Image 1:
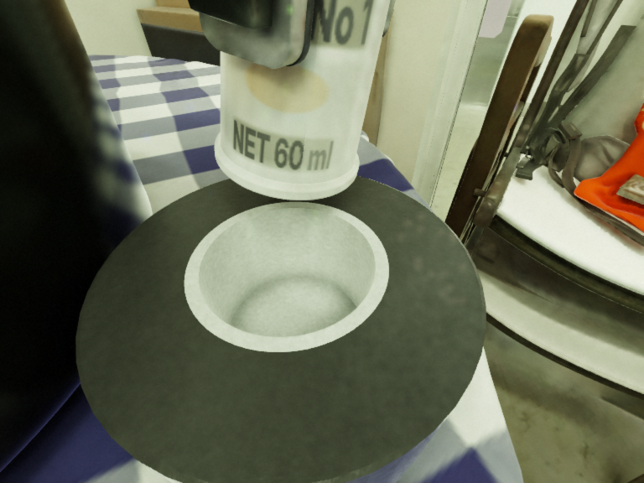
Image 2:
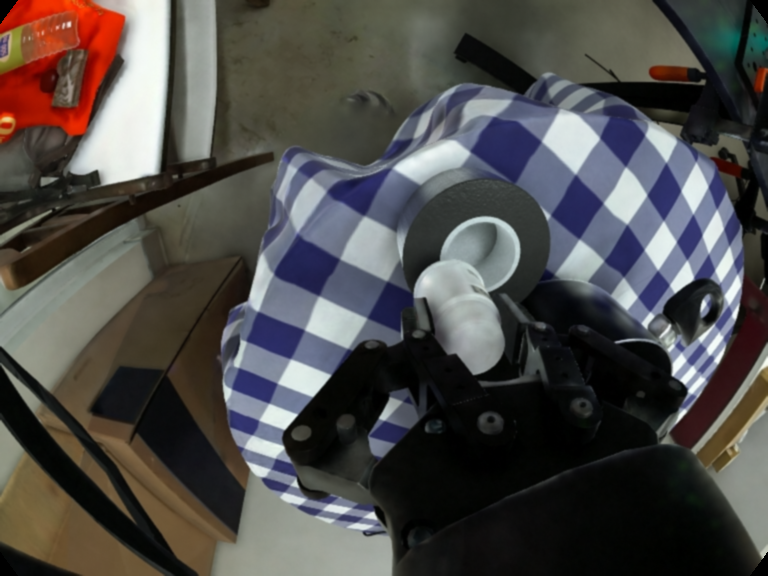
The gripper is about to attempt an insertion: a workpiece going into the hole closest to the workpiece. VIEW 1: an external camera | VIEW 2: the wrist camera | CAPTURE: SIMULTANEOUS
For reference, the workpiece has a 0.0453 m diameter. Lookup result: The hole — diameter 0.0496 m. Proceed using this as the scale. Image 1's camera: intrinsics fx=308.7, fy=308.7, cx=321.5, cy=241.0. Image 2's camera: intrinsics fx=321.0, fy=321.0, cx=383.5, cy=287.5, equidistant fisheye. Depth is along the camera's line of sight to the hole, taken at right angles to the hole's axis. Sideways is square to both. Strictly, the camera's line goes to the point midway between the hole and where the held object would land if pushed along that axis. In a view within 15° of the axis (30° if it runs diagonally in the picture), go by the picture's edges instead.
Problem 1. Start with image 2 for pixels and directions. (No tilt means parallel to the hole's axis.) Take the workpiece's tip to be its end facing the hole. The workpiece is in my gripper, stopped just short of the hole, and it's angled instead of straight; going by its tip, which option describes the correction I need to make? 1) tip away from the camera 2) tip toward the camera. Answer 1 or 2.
2

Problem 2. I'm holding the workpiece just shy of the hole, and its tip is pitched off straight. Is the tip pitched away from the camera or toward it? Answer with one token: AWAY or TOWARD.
AWAY

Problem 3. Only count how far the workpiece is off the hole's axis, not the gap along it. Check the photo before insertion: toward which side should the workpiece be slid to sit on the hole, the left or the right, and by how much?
The right, 30 mm

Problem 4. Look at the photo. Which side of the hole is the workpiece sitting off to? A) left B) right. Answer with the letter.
A

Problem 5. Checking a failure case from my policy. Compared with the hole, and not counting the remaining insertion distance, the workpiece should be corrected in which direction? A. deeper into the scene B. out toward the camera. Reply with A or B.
B

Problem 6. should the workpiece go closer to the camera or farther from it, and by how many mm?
closer to the camera, 2 mm

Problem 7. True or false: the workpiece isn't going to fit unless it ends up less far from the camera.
True
